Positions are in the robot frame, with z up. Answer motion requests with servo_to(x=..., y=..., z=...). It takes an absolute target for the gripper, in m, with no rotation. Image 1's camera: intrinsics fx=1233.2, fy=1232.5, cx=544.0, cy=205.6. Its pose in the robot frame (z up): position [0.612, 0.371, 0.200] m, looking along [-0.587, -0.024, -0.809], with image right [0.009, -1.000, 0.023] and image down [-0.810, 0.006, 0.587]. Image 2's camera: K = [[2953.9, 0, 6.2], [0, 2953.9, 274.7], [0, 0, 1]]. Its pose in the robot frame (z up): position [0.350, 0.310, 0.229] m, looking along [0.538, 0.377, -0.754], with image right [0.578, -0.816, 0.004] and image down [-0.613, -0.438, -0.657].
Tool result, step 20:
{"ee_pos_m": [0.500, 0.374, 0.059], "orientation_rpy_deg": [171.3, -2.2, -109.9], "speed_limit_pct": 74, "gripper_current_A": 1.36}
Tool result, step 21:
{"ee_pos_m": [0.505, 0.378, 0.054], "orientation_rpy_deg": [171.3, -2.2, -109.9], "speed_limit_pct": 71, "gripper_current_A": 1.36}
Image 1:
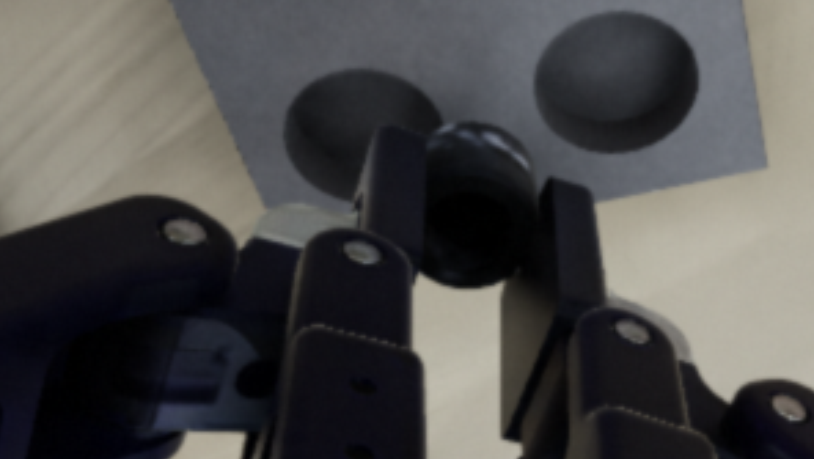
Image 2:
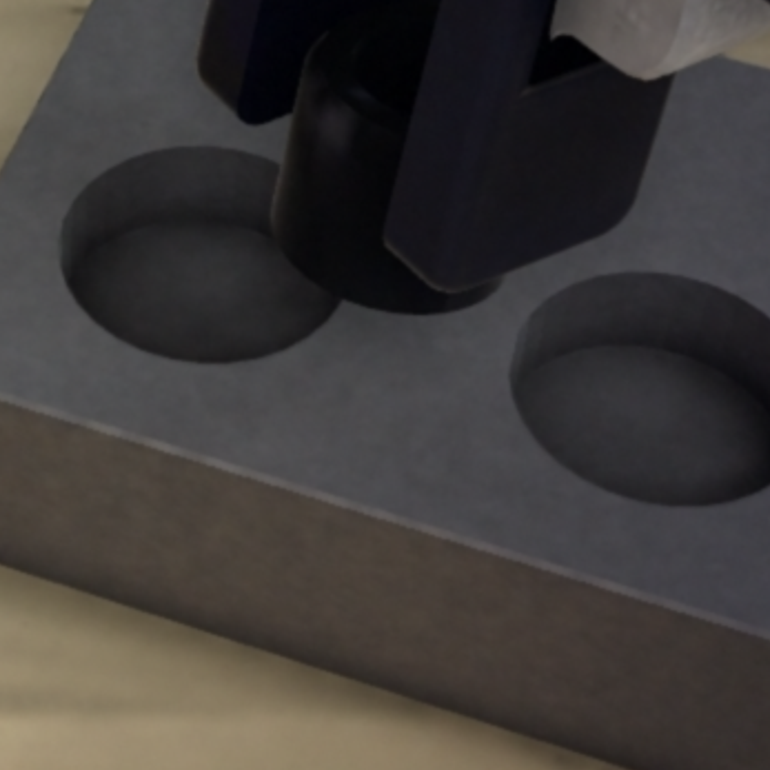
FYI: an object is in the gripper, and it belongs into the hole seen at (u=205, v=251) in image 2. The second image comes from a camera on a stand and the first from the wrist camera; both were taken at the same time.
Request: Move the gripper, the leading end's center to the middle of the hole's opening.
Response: servo_to(x=0.505, y=0.395, z=0.041)
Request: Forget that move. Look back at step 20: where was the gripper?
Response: [0.500, 0.374, 0.059]
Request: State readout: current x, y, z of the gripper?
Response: [0.505, 0.378, 0.054]
